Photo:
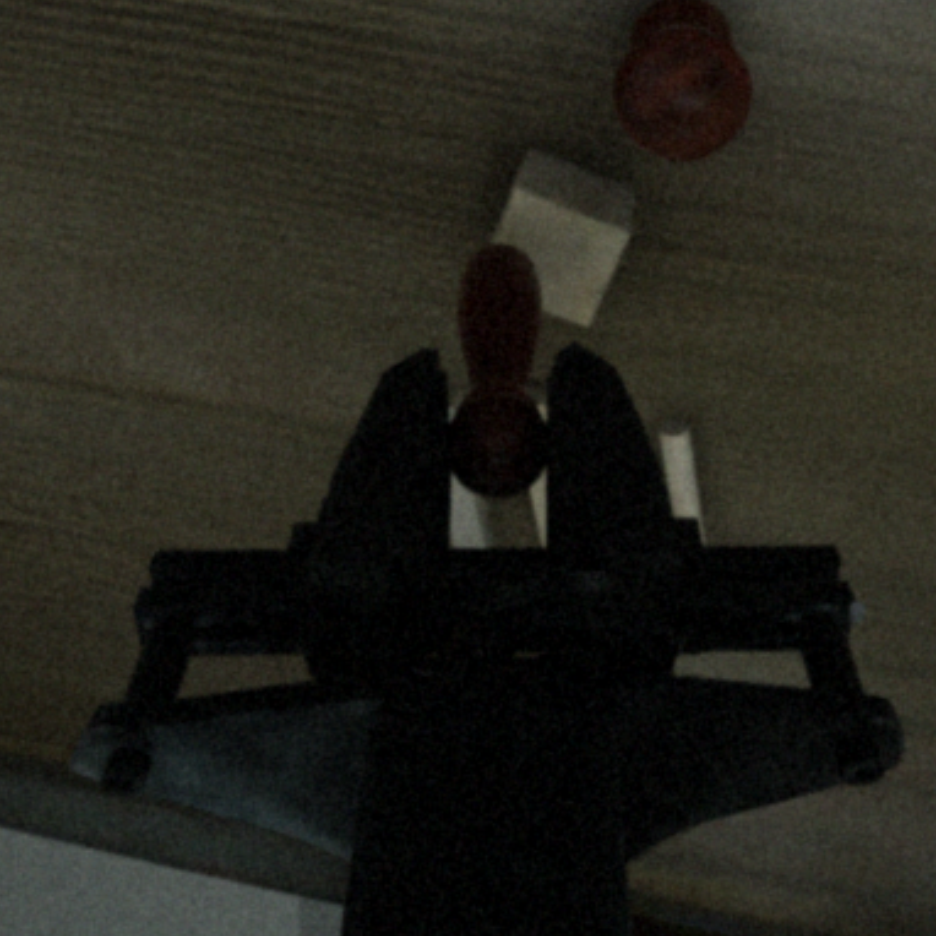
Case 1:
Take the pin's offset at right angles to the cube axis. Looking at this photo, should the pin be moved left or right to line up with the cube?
It should be moved right.
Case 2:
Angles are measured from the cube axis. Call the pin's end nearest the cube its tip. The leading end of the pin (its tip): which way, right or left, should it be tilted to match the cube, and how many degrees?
Right, 9°
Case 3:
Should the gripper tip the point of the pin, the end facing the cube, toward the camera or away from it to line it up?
Toward the camera
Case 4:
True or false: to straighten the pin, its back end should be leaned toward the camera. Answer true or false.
false
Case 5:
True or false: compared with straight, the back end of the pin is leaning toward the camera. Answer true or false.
true
